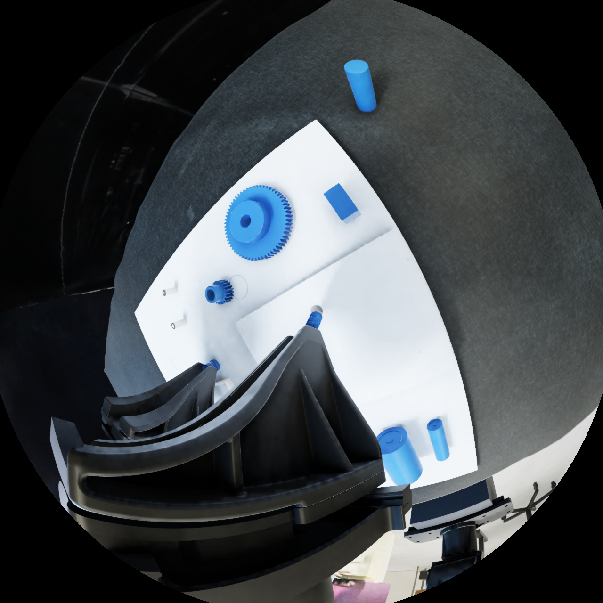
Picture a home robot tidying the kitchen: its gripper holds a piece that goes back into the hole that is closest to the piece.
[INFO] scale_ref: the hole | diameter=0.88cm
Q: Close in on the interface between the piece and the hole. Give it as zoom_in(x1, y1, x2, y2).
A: zoom_in(280, 250, 380, 350)
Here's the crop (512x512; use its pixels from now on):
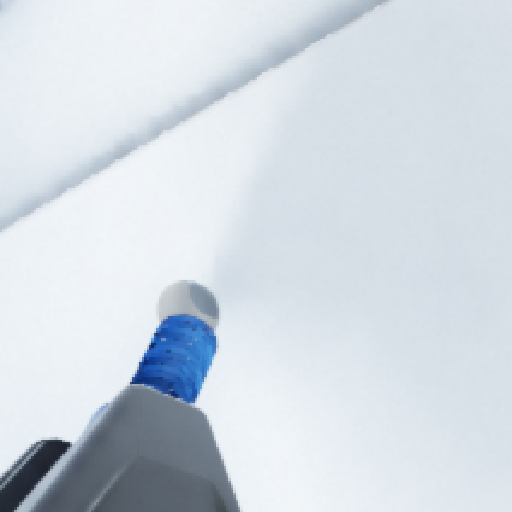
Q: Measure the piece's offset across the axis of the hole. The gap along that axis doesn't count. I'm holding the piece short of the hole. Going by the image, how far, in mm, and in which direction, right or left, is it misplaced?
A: 3.3 mm, right
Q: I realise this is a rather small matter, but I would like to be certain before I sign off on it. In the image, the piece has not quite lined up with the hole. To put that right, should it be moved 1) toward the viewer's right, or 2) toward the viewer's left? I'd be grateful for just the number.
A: 2
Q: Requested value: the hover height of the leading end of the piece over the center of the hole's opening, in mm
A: 9.9 mm
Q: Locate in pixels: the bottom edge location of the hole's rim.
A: x=187, y=344
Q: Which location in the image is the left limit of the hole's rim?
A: x=157, y=309
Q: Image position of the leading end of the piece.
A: x=187, y=338
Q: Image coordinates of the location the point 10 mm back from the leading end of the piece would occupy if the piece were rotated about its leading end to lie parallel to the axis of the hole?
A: x=160, y=360
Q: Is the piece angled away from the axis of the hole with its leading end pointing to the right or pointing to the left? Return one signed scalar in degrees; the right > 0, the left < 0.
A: -3
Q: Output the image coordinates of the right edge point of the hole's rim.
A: x=218, y=316
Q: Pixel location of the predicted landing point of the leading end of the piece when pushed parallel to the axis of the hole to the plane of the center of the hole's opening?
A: x=210, y=318
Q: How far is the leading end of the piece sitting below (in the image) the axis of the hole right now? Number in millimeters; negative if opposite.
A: 0.5
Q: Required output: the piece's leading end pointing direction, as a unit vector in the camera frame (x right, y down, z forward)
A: [0.32, -0.53, 0.79]
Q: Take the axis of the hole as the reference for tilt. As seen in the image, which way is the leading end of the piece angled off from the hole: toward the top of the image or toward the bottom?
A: top
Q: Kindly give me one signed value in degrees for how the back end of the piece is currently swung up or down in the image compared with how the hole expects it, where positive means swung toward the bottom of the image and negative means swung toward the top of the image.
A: +20°
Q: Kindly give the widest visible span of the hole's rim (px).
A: 65 px
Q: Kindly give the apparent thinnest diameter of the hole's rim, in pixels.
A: 58 px
